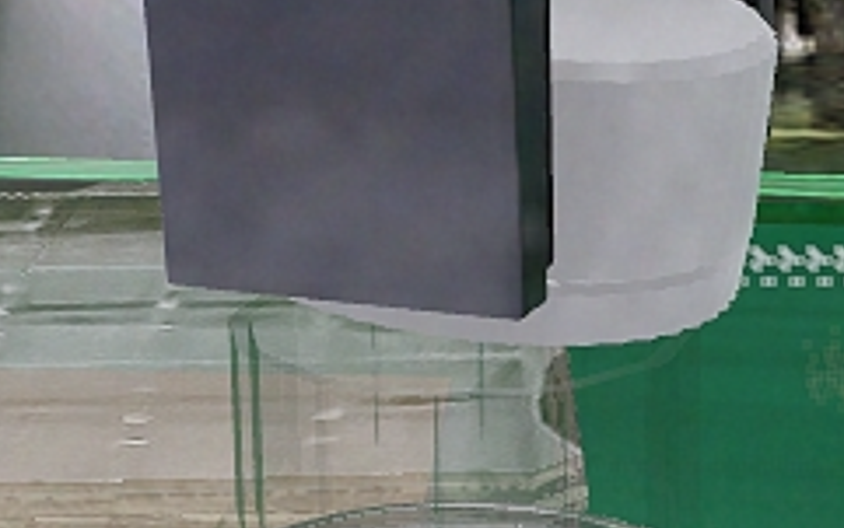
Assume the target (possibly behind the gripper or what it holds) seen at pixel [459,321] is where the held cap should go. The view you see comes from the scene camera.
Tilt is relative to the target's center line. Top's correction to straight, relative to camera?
3° away from the camera.
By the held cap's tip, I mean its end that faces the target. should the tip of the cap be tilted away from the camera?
no
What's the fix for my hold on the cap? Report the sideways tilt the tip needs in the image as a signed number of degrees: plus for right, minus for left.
8°
